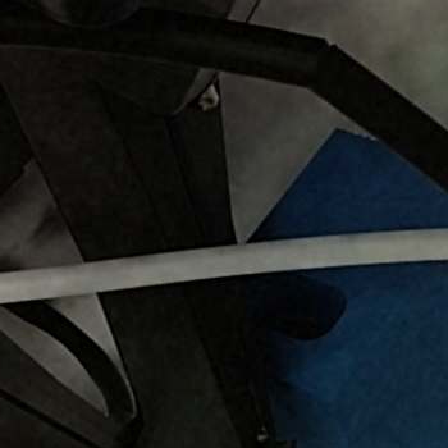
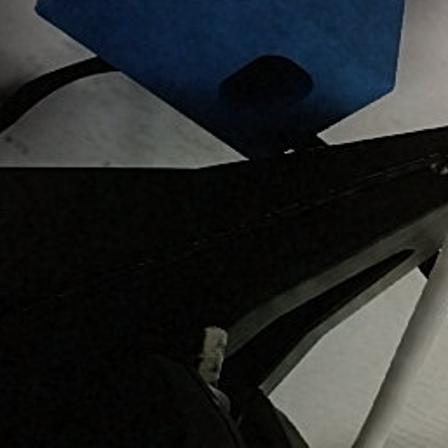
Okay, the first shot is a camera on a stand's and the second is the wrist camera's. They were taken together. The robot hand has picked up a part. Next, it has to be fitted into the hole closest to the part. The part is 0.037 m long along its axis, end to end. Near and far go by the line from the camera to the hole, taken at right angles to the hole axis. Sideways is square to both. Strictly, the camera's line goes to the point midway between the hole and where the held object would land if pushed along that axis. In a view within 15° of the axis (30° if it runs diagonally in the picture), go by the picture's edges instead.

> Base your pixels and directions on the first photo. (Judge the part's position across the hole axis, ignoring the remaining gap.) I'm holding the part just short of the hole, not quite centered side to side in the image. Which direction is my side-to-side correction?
Rightward.
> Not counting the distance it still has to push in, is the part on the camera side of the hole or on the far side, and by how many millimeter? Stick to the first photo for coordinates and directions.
On the far side, 2.3 mm.
